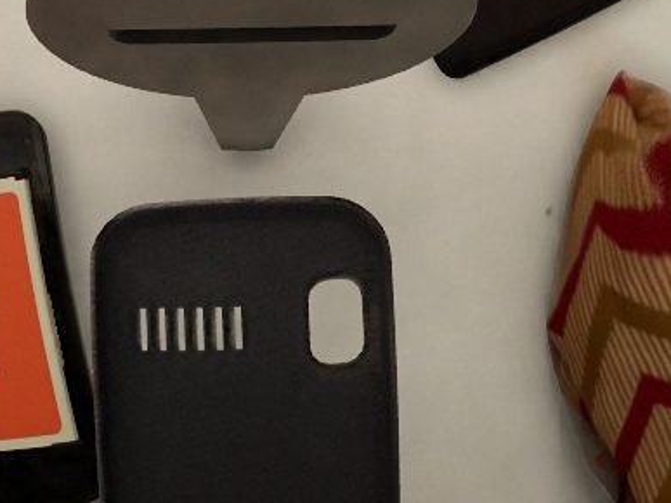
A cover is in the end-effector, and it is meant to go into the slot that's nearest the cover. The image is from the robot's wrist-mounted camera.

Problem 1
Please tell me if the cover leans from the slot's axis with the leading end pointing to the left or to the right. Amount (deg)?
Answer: 1° left
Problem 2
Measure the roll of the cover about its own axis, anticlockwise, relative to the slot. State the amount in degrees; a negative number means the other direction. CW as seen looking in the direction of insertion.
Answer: 1
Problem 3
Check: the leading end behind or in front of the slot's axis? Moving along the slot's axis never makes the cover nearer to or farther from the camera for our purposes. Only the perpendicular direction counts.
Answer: Behind
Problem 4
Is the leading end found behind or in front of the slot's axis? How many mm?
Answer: 2 mm behind
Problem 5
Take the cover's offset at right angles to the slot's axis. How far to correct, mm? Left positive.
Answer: -3 mm
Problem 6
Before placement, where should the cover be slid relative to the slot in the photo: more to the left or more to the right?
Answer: It should be slid more to the right.
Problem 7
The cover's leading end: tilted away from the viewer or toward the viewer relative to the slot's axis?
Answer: Toward
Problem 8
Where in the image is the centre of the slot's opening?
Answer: [252, 35]
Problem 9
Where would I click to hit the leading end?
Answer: [237, 198]
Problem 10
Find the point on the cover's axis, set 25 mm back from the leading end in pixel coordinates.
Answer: [243, 336]
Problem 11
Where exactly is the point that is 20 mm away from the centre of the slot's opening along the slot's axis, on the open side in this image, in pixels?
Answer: [255, 138]
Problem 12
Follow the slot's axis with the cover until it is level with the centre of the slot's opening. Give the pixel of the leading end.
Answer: [235, 40]
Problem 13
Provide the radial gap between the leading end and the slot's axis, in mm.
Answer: 4
